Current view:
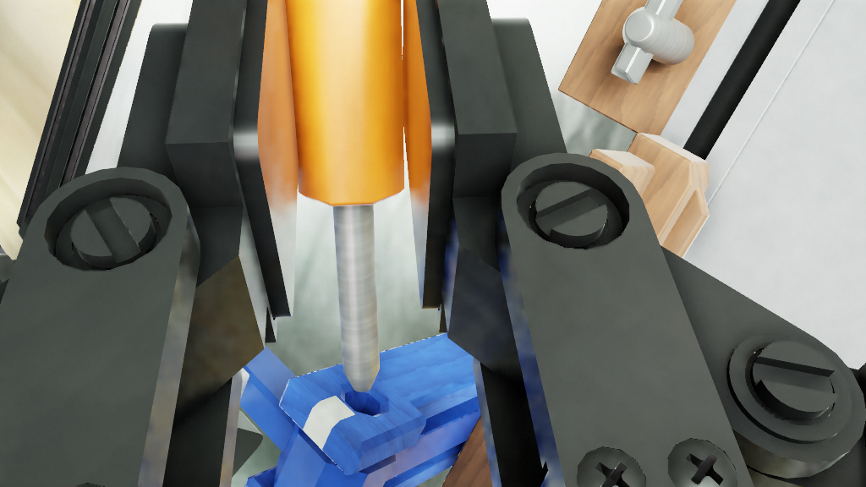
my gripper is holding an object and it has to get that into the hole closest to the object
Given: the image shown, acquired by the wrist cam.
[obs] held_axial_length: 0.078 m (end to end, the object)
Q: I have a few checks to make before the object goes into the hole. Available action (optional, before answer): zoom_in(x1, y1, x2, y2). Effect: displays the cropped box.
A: zoom_in(260, 220, 490, 450)
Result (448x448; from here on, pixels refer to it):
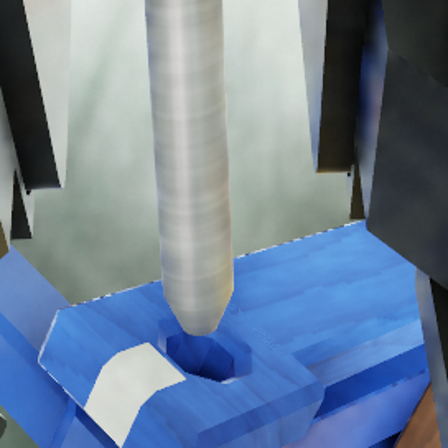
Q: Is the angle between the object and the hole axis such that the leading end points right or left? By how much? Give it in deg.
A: 23 deg right
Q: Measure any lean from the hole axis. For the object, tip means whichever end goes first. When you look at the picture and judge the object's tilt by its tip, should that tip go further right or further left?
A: The tip should go further left.
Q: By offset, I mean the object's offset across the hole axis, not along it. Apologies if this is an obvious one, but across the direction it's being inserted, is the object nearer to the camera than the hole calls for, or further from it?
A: nearer
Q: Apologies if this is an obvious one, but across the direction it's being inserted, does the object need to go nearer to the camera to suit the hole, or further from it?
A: further
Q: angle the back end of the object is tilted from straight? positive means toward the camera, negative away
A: +6°
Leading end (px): [200, 327]
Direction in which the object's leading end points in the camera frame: [0.00, 0.91, 0.42]
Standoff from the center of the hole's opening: 3.6 mm
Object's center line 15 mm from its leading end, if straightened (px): [267, 186]
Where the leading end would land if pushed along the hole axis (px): [184, 360]
